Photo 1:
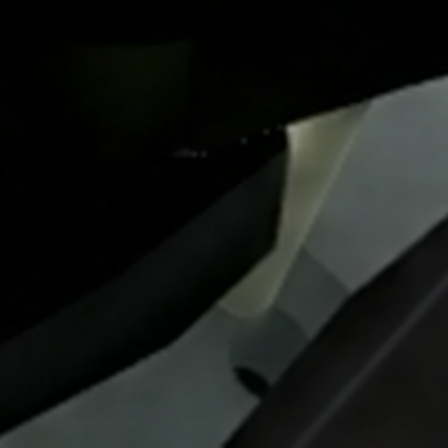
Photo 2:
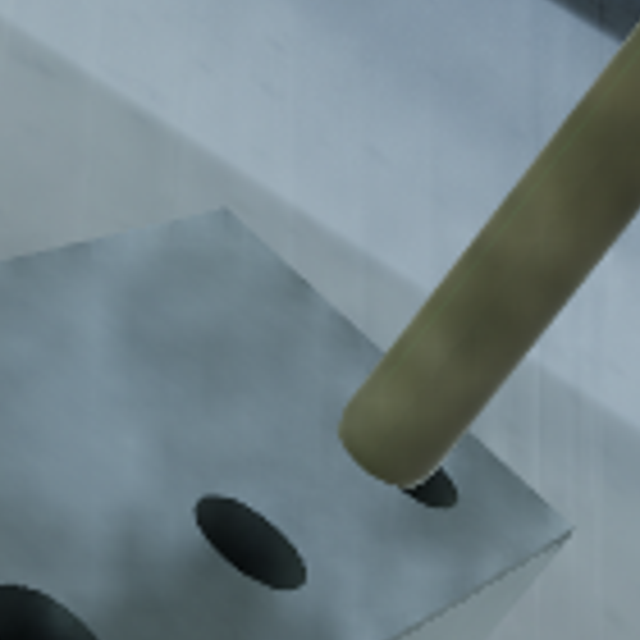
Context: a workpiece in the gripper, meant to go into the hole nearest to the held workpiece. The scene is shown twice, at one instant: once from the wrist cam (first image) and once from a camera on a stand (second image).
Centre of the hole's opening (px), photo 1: [270, 353]
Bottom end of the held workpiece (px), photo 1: [242, 282]
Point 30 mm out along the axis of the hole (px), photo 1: [309, 279]
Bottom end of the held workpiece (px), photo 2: [372, 461]
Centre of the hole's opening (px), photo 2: [250, 542]
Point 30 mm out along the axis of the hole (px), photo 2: [598, 96]
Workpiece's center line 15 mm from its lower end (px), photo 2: [541, 245]
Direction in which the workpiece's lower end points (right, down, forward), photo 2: [-0.56, 0.77, 0.31]
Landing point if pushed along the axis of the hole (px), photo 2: [308, 541]
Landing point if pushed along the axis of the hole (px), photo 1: [235, 296]

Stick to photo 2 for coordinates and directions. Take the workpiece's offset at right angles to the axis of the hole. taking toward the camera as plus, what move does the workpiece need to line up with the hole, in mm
+4 mm

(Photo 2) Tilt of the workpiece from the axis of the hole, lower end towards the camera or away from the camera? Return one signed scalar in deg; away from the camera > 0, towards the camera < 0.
-0.2

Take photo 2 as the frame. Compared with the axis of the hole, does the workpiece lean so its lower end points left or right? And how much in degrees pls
Right, 0.2°

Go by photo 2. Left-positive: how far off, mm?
-2 mm
